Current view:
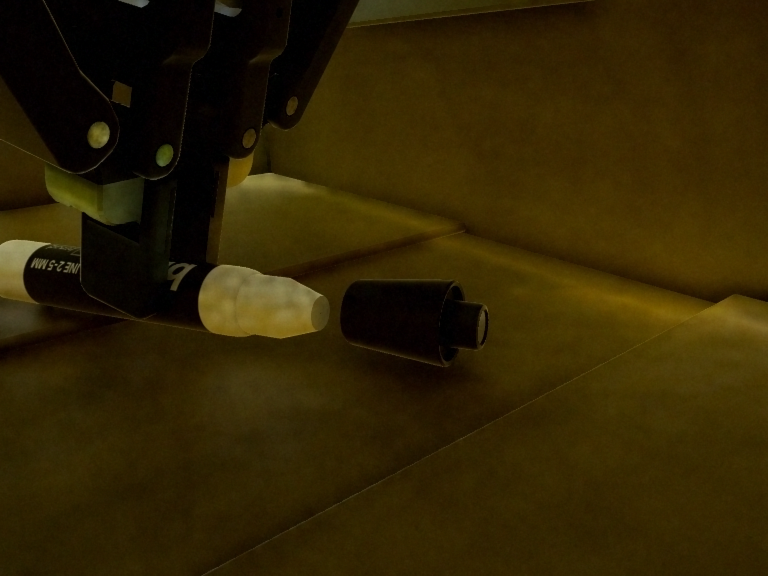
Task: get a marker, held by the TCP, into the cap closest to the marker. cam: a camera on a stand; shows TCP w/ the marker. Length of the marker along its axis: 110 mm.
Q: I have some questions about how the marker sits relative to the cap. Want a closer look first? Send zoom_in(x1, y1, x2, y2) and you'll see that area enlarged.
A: zoom_in(110, 170, 420, 480)
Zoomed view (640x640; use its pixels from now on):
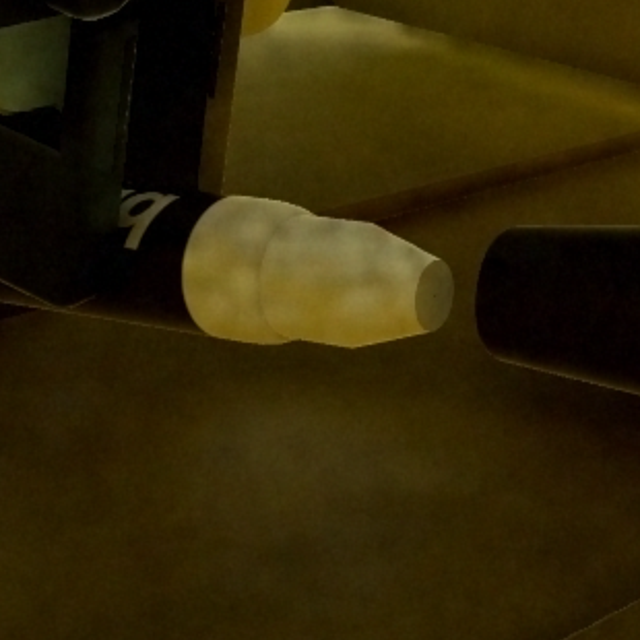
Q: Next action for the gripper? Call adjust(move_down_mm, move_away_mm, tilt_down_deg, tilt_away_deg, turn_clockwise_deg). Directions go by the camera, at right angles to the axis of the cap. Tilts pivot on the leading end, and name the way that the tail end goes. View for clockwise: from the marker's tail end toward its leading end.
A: adjust(-1.4, 5.8, 1, -2, 0)
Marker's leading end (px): (434, 295)
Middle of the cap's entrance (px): (508, 292)
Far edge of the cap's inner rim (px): (536, 296)
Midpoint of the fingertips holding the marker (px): (82, 240)
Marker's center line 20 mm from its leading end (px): (289, 275)
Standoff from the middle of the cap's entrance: 6.2 mm
